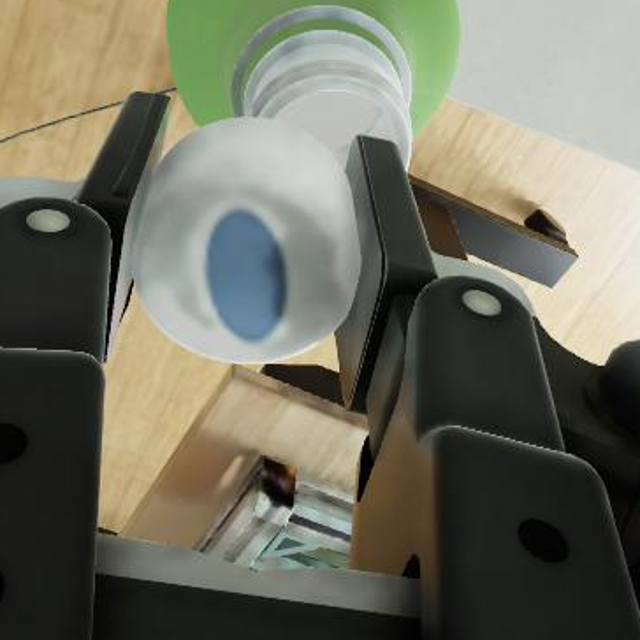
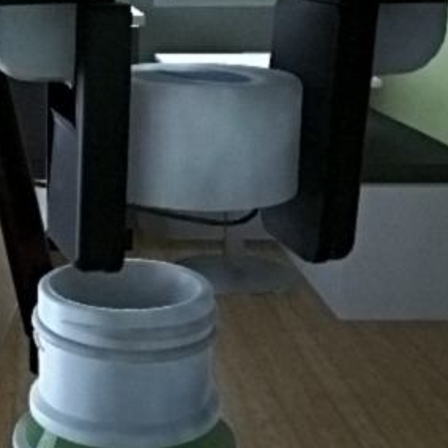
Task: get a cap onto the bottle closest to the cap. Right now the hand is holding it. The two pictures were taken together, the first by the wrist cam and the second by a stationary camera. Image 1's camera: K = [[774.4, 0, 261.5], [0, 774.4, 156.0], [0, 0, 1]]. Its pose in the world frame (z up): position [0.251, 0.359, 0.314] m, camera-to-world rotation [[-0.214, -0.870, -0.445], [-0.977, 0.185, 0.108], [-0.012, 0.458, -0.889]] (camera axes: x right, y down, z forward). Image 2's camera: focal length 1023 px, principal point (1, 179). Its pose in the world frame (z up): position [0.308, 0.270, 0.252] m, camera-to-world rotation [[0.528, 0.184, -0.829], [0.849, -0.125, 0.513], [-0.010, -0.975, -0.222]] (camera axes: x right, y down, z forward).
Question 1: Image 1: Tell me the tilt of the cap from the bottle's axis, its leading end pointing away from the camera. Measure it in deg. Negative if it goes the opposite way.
1

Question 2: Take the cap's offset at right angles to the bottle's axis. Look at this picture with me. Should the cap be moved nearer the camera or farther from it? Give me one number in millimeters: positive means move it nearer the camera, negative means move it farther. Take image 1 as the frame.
+1.7 mm

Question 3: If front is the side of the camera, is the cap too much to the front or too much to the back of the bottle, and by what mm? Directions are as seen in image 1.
Too much to the back, 1.7 mm.
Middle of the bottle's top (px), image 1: (331, 155)
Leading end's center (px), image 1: (250, 210)
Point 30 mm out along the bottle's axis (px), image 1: (347, 264)
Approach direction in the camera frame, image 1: [0.01, -0.46, 0.89]
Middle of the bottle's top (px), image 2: (124, 282)
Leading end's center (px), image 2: (194, 185)
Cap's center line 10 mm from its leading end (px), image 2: (197, 120)
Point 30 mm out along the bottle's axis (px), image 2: (128, 80)
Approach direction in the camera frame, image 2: [0.01, 0.97, 0.22]
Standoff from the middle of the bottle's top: 13.2 mm
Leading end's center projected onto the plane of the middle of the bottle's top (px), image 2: (191, 268)
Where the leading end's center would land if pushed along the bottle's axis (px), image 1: (252, 168)

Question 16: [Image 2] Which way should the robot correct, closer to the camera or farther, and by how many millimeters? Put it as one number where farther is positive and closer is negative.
-8.1 mm

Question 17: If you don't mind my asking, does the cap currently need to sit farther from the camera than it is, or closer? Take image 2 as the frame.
closer

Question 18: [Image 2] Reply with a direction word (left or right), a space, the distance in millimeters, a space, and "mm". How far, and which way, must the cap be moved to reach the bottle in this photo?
left 9.9 mm
